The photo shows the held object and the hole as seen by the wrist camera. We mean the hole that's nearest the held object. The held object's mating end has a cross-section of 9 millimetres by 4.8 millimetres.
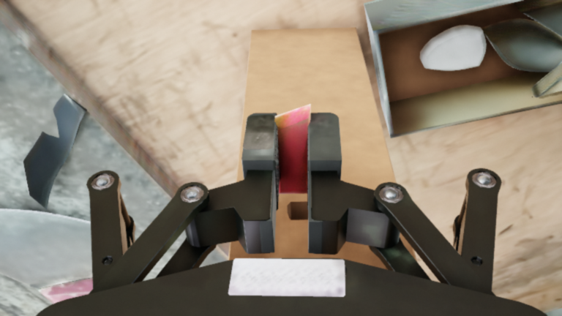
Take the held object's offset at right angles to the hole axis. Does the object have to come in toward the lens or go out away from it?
out
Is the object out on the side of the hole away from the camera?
No
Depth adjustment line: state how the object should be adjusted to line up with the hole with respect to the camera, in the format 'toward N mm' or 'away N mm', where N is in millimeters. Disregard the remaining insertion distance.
away 4.5 mm
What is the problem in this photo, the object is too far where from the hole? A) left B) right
A
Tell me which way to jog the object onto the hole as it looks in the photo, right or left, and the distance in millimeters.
Right, 3.9 millimeters
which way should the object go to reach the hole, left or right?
right
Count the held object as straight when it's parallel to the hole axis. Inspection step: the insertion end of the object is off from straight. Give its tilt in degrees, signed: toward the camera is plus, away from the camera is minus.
2°
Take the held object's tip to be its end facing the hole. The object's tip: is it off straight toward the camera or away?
Toward, by 2°.
